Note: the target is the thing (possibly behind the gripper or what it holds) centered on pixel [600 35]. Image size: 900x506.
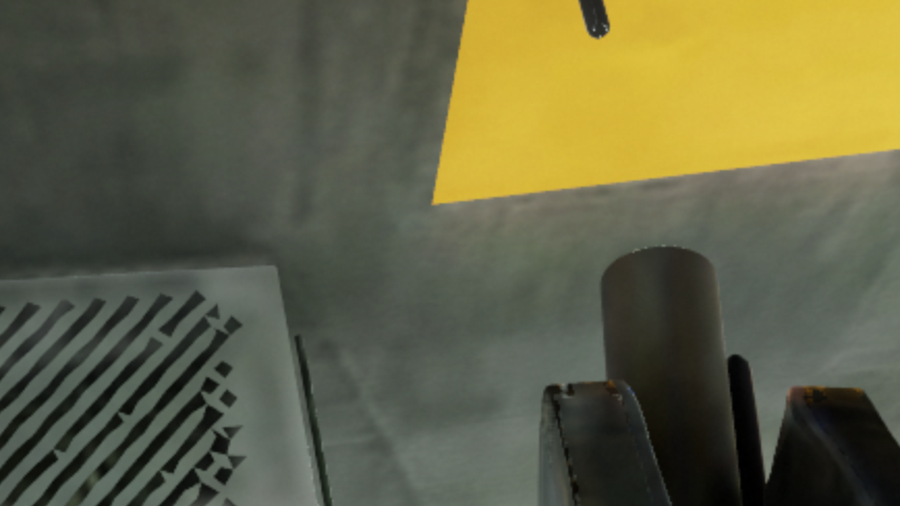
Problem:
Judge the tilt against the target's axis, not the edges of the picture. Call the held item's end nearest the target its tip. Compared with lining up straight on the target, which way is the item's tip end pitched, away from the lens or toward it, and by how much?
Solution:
Away from the lens, 9°
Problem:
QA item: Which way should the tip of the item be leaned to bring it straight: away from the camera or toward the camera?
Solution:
The tip should be leaned 9° toward the camera.
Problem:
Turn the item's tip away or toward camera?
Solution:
toward
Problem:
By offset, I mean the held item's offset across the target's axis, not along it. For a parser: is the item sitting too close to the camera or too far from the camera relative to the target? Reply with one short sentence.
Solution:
It is too far from the camera.
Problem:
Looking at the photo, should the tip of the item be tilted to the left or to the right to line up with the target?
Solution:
To the left.
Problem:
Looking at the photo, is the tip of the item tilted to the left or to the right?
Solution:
To the right.
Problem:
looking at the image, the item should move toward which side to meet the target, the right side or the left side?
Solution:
the right side
